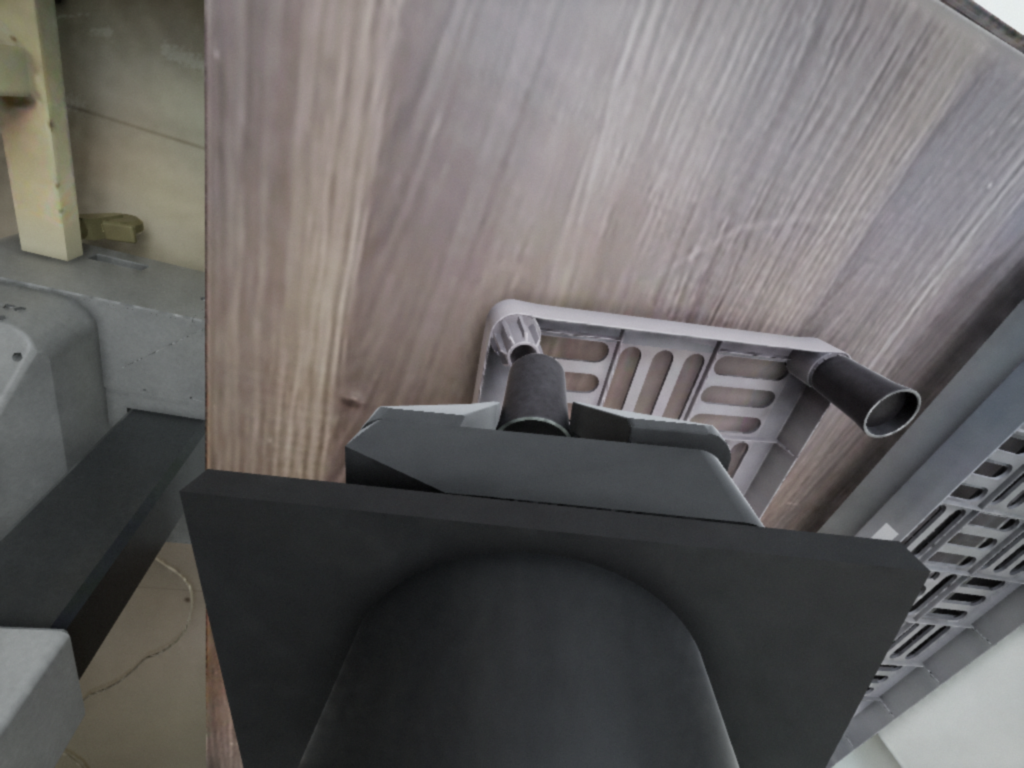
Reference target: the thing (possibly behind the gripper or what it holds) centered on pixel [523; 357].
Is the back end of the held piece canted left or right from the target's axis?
left
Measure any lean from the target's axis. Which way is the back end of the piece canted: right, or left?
It's canted left.
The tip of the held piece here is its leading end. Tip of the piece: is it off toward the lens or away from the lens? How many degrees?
Toward the lens, 4°
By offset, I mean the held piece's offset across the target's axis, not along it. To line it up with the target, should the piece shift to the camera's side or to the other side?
the camera's side
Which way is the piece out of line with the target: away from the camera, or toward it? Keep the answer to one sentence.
It is out of line away from the camera.
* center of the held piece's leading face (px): [537, 374]
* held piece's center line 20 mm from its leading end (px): [535, 407]
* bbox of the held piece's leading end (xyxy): [509, 351, 565, 395]
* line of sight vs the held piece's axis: 38 degrees
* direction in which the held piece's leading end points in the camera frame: [0.08, -0.63, 0.77]
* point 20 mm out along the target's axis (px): [532, 381]
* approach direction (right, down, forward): [-0.14, -0.51, 0.85]
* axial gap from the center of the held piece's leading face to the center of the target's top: 11 mm
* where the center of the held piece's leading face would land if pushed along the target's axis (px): [532, 361]
